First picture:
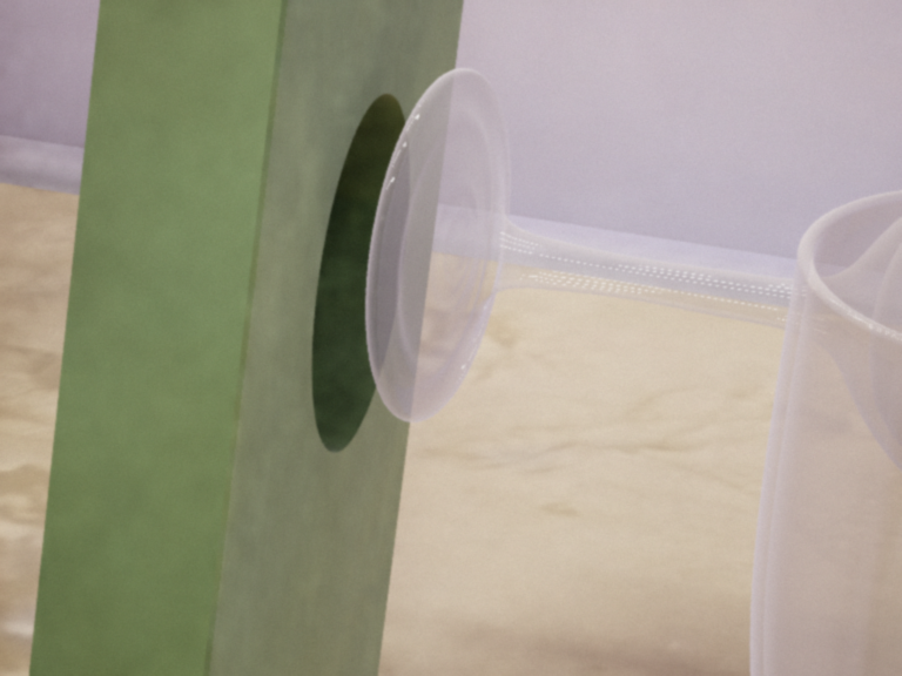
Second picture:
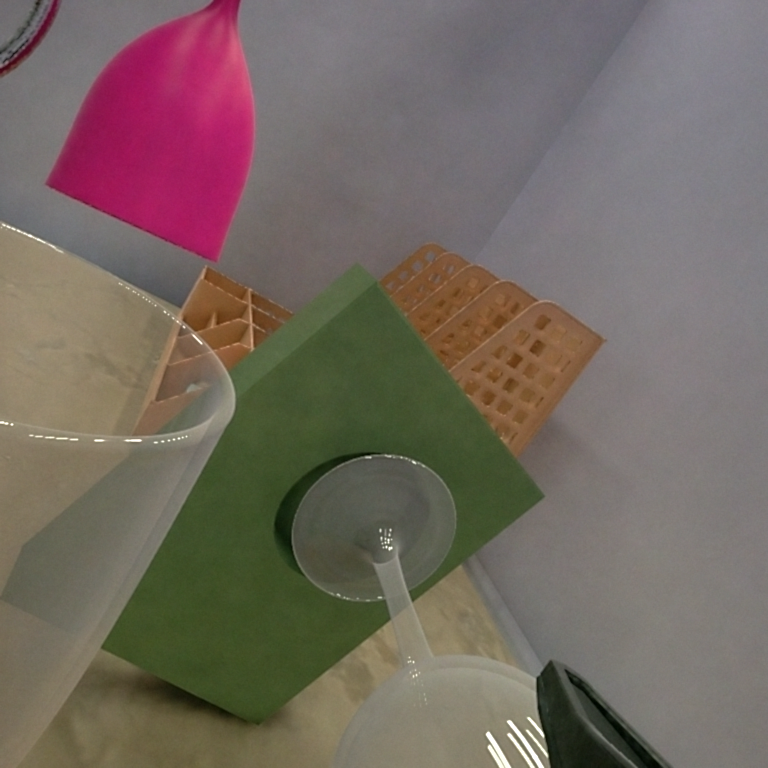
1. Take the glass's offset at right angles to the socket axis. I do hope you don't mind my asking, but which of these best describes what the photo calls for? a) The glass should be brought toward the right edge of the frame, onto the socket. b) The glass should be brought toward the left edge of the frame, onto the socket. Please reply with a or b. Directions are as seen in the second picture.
b
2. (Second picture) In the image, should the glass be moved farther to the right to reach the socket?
No
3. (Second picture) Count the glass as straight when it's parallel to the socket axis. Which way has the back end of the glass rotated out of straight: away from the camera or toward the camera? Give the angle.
Toward the camera, 8°
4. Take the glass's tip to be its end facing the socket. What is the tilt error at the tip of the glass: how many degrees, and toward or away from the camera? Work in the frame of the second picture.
8° away from the camera
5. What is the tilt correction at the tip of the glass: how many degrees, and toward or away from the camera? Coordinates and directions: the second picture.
8° toward the camera
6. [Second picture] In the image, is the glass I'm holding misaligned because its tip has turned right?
Yes
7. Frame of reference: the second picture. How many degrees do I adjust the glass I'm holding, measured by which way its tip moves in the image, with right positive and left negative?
-3°
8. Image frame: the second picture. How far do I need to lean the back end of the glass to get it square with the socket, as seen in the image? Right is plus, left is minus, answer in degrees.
3°
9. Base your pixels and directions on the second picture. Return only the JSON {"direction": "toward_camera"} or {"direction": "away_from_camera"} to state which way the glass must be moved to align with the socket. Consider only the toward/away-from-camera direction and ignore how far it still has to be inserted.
{"direction": "away_from_camera"}
